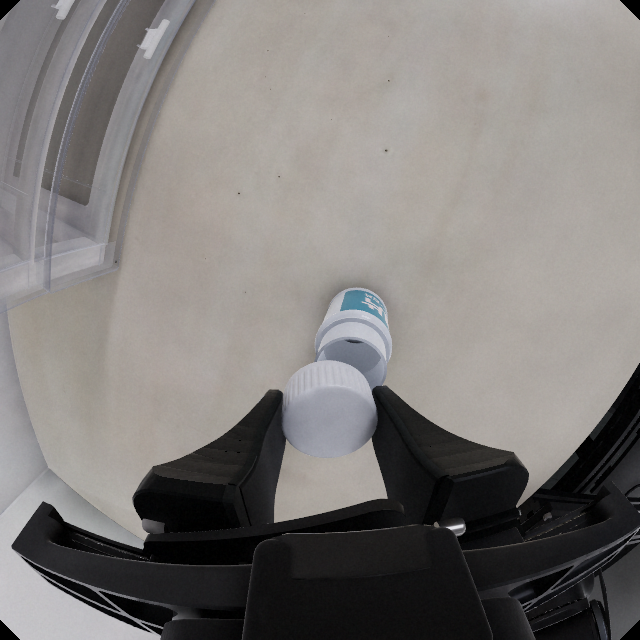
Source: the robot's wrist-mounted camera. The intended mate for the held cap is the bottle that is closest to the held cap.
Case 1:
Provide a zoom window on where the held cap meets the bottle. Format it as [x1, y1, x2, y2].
[250, 310, 450, 510]
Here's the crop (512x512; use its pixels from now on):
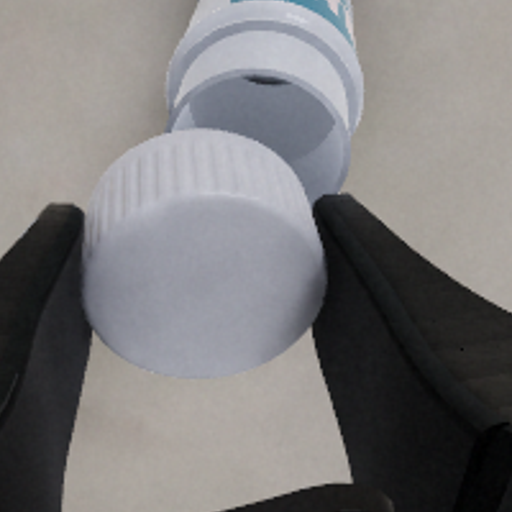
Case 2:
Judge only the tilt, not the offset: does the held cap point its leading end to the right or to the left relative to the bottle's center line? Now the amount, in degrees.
Left, 11°
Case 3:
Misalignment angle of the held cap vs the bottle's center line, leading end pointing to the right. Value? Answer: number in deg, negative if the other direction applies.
-11
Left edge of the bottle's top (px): (162, 137)
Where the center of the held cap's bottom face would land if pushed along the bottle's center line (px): (203, 198)
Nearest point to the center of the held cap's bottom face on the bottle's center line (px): (252, 181)
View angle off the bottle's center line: 30°
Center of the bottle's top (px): (256, 155)
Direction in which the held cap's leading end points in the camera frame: [-0.05, -0.34, 0.94]
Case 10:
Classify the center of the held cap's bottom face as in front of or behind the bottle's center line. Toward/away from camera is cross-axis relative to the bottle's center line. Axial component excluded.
Behind
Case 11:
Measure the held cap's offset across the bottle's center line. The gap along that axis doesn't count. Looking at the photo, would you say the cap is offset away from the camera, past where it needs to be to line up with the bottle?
Yes
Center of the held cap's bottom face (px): (197, 225)
